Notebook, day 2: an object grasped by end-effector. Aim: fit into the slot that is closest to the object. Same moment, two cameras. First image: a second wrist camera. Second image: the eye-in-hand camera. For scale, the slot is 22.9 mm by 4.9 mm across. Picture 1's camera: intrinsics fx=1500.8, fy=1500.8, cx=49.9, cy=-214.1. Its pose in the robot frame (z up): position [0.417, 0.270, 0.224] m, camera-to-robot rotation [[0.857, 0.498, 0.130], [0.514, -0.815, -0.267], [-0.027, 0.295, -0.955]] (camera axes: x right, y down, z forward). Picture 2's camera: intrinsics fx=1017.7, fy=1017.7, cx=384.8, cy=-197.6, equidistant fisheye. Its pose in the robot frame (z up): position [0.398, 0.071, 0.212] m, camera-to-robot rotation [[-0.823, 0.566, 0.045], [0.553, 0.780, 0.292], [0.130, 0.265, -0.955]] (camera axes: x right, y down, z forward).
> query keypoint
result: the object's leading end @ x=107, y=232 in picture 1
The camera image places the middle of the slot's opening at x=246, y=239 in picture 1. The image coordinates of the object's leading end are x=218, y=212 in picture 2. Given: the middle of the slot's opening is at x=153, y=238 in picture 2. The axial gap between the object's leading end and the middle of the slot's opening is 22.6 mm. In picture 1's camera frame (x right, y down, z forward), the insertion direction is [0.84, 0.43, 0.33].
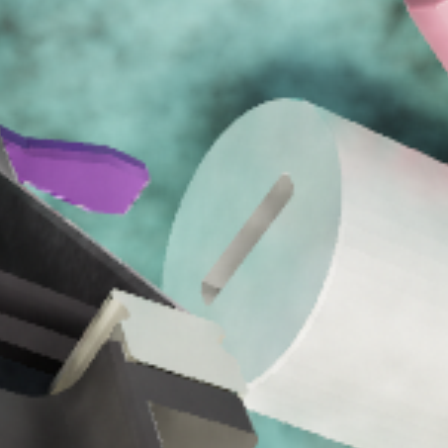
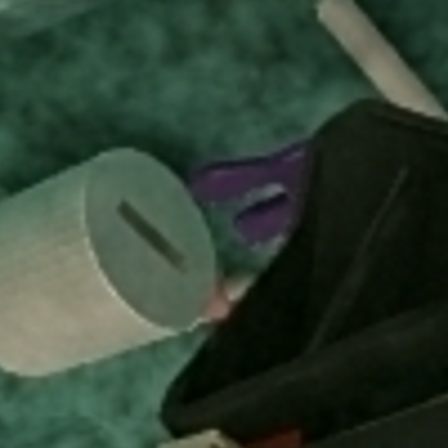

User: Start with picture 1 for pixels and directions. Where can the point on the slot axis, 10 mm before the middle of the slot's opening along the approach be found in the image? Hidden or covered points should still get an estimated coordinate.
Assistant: x=188, y=216
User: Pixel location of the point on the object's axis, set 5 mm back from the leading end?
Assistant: x=76, y=219
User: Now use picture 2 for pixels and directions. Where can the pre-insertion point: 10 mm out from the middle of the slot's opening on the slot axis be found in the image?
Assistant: x=188, y=223
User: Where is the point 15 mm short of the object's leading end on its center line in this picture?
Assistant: x=279, y=187
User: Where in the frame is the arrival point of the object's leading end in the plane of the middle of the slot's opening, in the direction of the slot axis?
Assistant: x=136, y=246
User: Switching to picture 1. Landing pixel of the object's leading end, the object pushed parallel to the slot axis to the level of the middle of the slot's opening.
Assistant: x=242, y=286
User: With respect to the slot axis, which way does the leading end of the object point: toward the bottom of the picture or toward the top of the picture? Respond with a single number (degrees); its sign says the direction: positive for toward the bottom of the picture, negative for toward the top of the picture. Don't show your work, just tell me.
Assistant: 2.0
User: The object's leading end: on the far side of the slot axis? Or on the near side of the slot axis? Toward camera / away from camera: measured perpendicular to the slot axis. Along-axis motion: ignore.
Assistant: near side
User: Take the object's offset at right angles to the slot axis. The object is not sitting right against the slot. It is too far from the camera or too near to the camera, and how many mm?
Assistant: Too near to the camera, by 3.0 mm.
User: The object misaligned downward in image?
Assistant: Yes
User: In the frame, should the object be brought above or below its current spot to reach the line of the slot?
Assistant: Above
